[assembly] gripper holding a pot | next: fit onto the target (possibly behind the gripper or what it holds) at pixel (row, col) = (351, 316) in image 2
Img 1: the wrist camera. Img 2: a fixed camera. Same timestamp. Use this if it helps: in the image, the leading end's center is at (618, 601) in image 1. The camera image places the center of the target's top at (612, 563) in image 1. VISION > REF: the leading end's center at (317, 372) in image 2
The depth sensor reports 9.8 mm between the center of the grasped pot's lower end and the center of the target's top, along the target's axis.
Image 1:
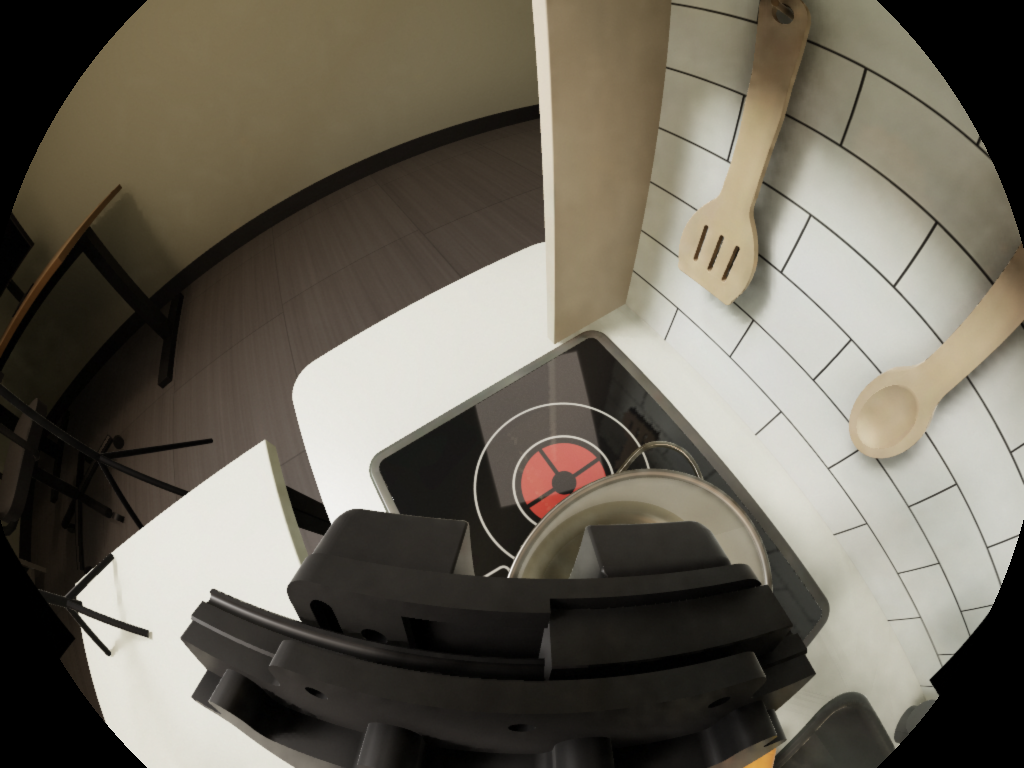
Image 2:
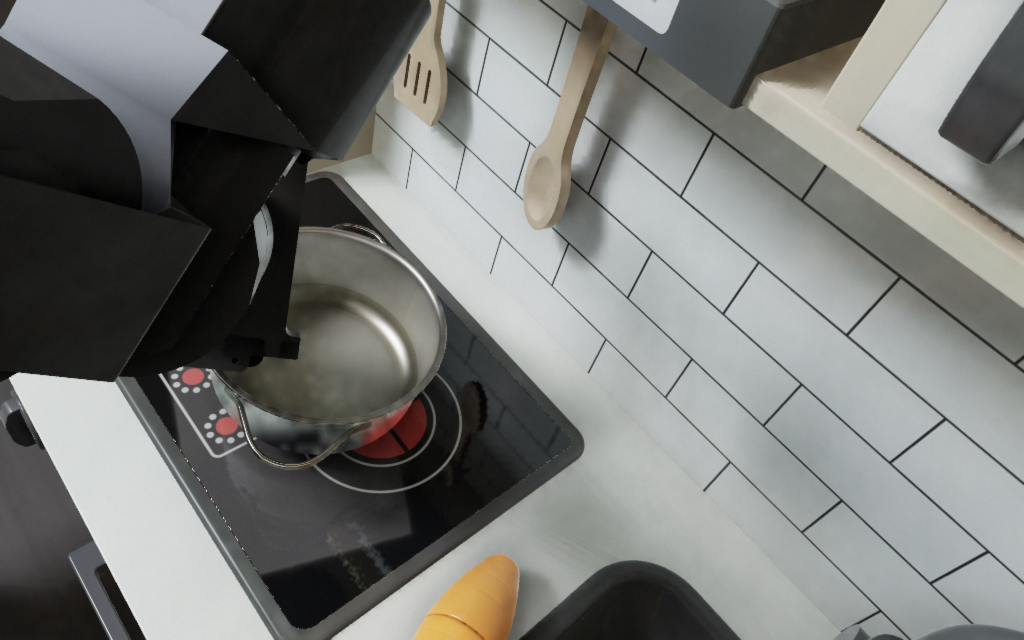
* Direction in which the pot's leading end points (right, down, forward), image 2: [-0.31, 0.59, 0.75]
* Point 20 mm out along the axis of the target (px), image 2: (317, 329)
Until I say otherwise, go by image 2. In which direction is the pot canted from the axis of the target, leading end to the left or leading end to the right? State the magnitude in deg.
Left, 5°
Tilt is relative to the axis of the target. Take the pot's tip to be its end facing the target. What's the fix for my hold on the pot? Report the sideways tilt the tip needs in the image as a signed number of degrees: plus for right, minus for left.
5°
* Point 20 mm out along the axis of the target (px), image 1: (619, 561)
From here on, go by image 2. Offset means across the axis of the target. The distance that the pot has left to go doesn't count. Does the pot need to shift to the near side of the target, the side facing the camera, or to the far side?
far
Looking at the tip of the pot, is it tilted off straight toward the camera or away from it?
Away
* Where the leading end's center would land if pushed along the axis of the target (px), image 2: (316, 382)
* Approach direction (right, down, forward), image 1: [0.08, 0.51, 0.85]
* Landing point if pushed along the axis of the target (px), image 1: (615, 600)
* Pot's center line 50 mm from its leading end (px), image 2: (327, 318)
